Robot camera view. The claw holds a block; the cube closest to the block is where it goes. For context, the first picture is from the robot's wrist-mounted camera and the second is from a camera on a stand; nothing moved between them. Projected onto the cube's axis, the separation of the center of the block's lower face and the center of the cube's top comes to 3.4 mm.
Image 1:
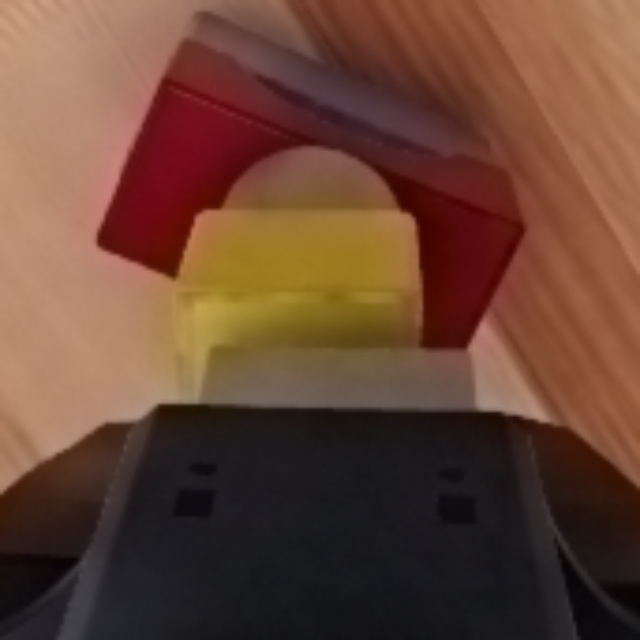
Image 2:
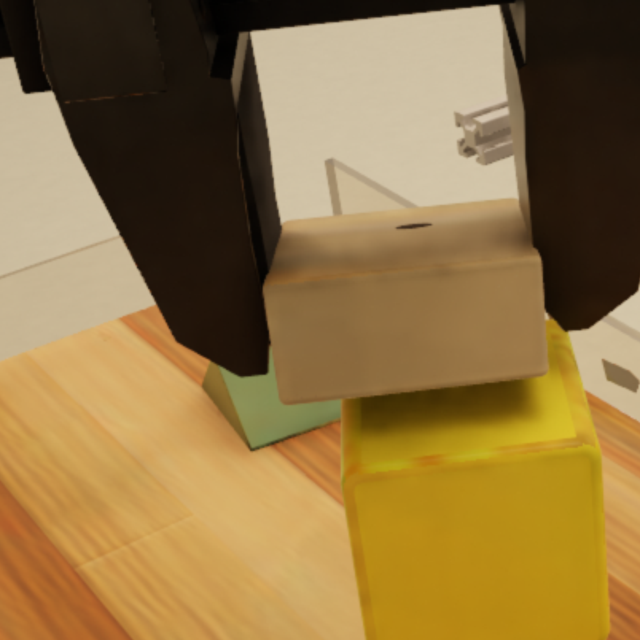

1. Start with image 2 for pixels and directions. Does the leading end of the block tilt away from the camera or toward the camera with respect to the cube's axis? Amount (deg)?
Toward, 11°

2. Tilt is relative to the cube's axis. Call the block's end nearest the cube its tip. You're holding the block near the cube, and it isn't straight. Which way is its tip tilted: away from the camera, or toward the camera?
toward

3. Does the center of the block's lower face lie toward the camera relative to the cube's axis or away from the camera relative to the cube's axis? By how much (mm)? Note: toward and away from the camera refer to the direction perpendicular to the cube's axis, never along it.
Away, 3.4 mm

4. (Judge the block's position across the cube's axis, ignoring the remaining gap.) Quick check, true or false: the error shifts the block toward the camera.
False

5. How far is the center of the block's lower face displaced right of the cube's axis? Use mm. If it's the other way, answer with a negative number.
-5.1

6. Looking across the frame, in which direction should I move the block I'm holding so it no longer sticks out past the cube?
To the right.
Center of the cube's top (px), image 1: (295, 409)
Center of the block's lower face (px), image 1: (338, 448)
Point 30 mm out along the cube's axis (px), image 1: (283, 537)
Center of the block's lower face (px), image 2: (413, 351)
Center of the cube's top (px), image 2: (460, 385)
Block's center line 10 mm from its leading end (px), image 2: (403, 270)
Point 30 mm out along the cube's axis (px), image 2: (435, 146)
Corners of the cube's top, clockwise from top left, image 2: (344, 337), (564, 313), (596, 440), (340, 467)
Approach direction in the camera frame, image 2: [0.09, 0.87, 0.48]
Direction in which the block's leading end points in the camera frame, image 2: [0.11, 0.95, 0.30]
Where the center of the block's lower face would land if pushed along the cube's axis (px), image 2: (416, 375)
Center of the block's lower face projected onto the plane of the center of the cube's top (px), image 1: (338, 435)
